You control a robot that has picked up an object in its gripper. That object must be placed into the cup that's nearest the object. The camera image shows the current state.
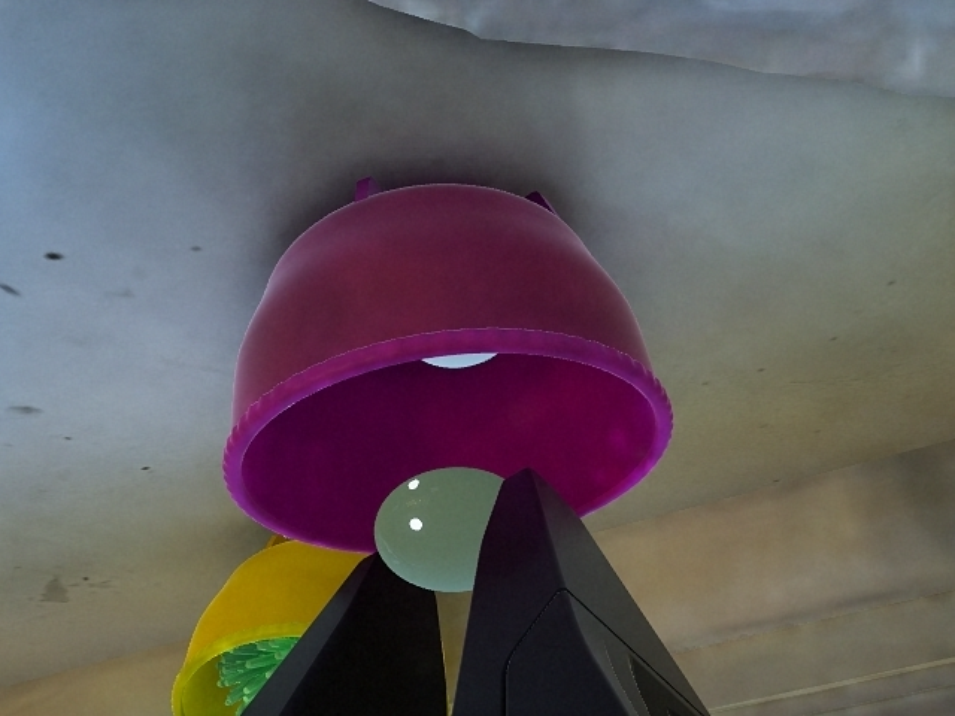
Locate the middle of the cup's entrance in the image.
(453, 469)
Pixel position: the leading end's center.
(454, 513)
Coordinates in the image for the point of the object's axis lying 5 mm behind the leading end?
(455, 543)
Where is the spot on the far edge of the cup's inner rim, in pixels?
(463, 546)
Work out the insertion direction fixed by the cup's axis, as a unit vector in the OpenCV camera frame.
[-0.13, -0.83, 0.54]
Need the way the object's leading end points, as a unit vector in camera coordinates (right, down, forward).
[-0.06, -0.62, 0.79]
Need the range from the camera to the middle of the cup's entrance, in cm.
12.8 cm
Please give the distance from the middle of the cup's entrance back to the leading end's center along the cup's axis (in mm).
6
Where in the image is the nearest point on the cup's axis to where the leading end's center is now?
(459, 515)
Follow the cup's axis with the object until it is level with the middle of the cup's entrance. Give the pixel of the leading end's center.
(448, 468)
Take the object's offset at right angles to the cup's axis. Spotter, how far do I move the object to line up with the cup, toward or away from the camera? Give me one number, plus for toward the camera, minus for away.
-1 mm
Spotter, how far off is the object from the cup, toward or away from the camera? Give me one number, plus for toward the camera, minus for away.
+1 mm
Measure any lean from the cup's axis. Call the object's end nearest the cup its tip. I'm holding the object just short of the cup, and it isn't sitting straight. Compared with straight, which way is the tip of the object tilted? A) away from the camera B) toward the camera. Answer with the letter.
A
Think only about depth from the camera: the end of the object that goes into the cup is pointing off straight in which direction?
Away from the camera
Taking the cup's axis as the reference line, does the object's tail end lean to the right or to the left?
left
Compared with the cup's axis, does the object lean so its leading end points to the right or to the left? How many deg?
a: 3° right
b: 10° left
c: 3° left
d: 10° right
a
